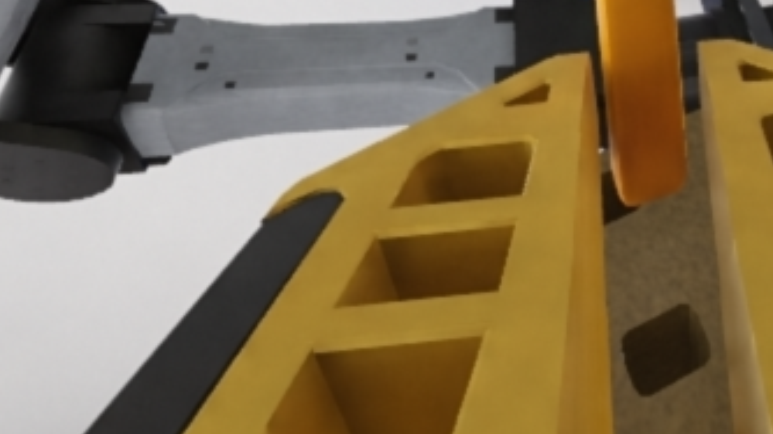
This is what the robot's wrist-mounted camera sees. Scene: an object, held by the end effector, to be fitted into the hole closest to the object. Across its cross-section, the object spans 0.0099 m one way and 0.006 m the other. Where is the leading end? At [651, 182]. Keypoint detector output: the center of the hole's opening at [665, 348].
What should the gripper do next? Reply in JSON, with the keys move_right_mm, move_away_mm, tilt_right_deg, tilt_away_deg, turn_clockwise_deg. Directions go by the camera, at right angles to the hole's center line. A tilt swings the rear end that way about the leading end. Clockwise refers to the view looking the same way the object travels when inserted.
{"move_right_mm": 0.0, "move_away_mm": -6.4, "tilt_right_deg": 0, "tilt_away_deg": -3, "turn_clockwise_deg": -7}
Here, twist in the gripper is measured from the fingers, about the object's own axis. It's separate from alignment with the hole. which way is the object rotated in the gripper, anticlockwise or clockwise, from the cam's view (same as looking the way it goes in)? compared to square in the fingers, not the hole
anticlockwise
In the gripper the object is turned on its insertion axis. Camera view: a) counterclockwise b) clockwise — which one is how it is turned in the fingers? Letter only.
a
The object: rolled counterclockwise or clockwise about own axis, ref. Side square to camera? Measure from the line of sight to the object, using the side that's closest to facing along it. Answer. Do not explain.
counterclockwise
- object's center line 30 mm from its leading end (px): [636, 22]
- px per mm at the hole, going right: 6.5
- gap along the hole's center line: 34.5 mm
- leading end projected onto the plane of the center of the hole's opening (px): [661, 303]
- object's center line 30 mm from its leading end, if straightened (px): [637, 33]
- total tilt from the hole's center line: 3 deg
